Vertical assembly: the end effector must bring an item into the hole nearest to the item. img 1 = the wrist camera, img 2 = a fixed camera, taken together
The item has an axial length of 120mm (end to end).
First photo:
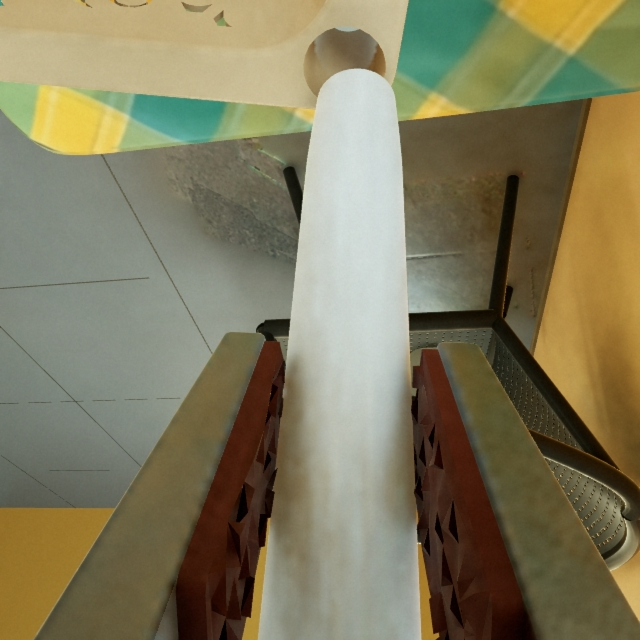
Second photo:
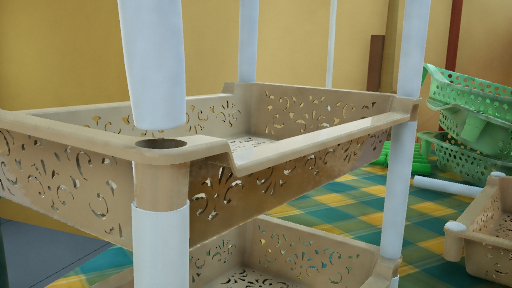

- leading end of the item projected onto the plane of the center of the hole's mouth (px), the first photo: [356, 84]

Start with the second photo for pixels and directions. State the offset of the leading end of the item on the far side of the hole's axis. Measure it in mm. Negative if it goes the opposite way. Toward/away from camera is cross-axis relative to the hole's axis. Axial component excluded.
-4.1

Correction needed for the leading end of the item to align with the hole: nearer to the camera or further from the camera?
further
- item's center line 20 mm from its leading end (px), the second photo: [154, 56]
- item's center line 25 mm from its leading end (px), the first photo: [353, 197]
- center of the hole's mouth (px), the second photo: [161, 143]
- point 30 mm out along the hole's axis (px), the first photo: [337, 160]
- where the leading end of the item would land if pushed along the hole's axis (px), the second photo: [160, 146]
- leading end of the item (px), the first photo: [356, 102]
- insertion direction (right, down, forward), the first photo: [0.06, -0.78, 0.62]
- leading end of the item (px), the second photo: [160, 123]
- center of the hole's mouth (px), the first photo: [344, 68]

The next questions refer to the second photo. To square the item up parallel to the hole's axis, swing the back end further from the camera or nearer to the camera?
further
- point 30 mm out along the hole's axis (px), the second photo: [160, 45]

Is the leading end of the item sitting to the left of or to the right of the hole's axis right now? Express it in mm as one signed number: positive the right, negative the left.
-0.2

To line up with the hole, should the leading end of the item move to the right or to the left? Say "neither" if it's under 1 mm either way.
neither
